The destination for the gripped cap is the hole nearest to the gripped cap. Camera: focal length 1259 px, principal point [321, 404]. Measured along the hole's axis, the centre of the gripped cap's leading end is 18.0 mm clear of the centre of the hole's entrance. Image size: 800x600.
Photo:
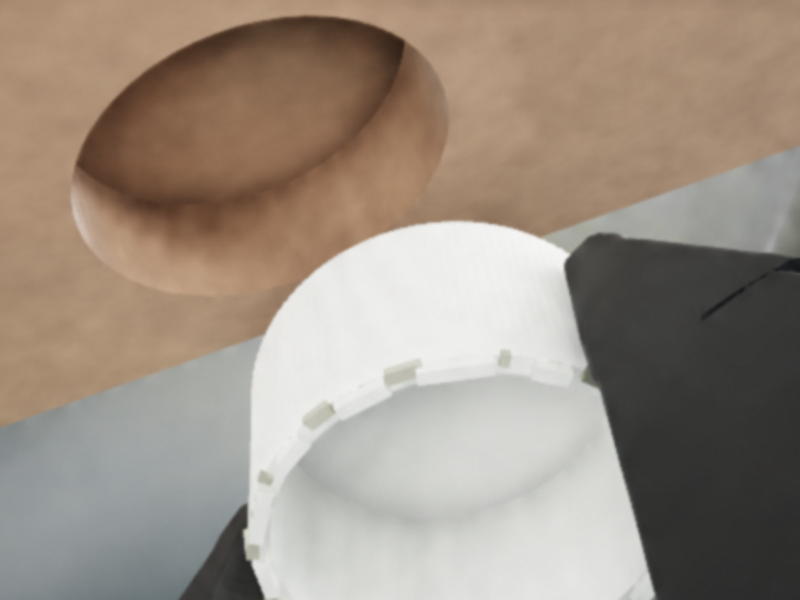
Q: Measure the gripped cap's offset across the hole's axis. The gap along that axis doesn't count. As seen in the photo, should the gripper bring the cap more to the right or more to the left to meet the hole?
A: It should bring it more to the left.

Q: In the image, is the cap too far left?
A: No

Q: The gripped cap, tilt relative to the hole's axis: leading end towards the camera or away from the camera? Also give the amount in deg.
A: away, 23.1 degrees

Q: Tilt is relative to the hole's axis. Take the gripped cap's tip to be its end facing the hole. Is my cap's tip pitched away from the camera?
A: Yes.

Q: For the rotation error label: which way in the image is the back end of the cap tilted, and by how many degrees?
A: Left, 8.2°

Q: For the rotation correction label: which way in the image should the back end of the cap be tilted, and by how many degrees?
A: Right, 8.2°

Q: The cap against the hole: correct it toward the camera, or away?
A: toward the camera

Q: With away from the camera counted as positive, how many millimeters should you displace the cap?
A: -9 mm
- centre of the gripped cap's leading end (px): [439, 376]
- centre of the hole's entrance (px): [265, 172]
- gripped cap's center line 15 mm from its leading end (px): [464, 506]
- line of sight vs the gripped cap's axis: 38.3 degrees
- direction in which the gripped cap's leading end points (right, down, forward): [-0.04, -0.63, 0.78]
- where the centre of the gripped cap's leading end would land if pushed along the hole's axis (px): [369, 207]
